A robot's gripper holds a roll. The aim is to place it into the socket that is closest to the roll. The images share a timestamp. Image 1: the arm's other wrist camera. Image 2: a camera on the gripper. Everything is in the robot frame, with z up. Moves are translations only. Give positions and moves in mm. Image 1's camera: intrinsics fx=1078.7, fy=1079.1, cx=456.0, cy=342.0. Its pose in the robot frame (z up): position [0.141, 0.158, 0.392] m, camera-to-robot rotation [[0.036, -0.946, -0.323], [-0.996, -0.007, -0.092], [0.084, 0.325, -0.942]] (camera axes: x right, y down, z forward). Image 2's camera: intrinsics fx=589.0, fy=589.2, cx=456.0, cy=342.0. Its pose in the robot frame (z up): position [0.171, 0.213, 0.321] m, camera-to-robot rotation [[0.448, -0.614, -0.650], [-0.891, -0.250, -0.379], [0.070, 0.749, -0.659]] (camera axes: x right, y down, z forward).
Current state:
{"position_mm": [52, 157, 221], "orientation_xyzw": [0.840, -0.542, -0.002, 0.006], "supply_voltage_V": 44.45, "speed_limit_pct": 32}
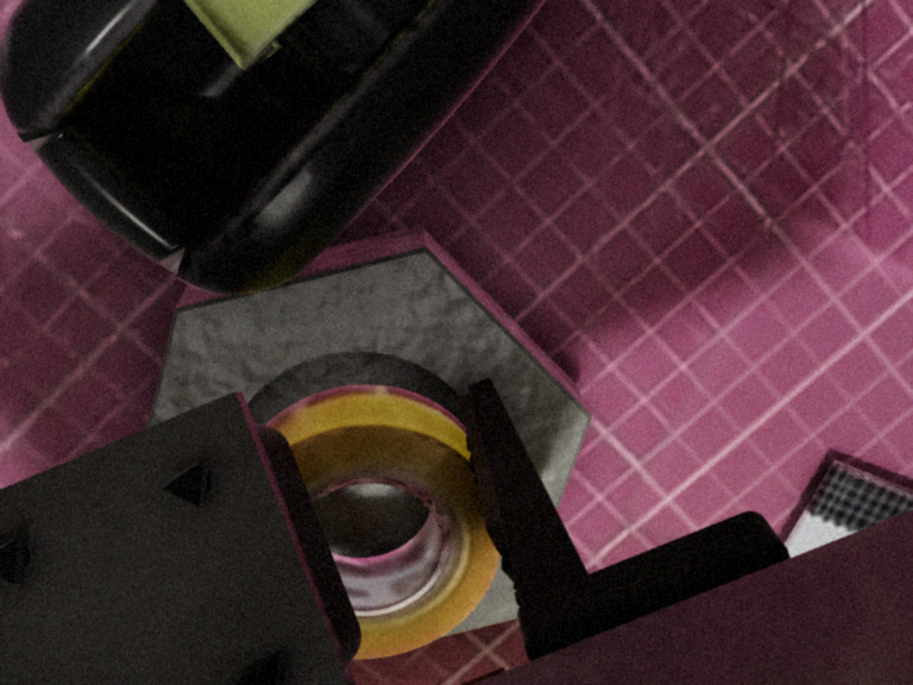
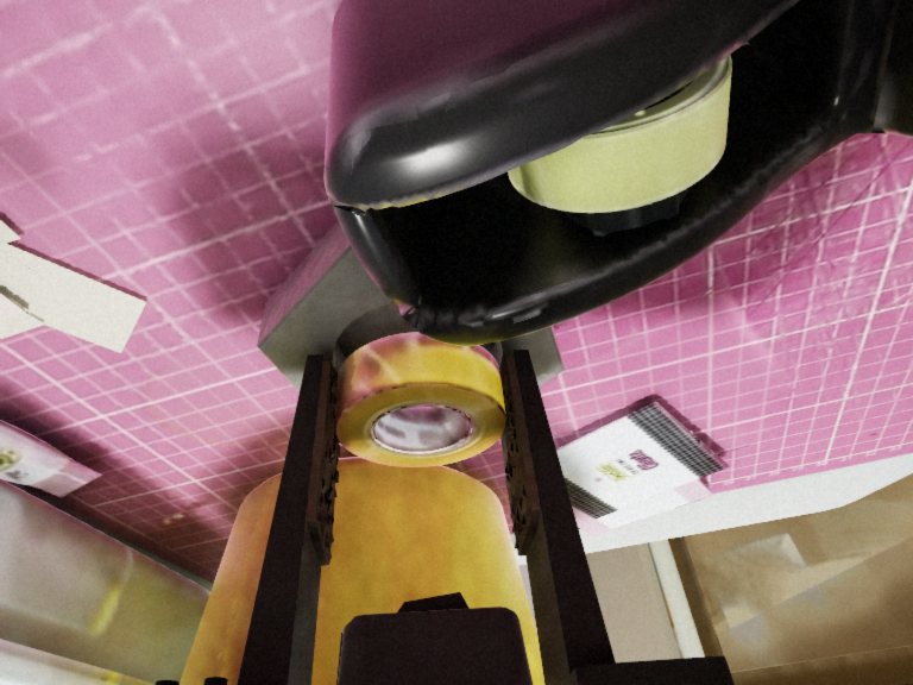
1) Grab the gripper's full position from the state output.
[52, 157, 221]
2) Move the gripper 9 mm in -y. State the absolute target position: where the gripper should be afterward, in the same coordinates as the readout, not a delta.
[52, 148, 221]
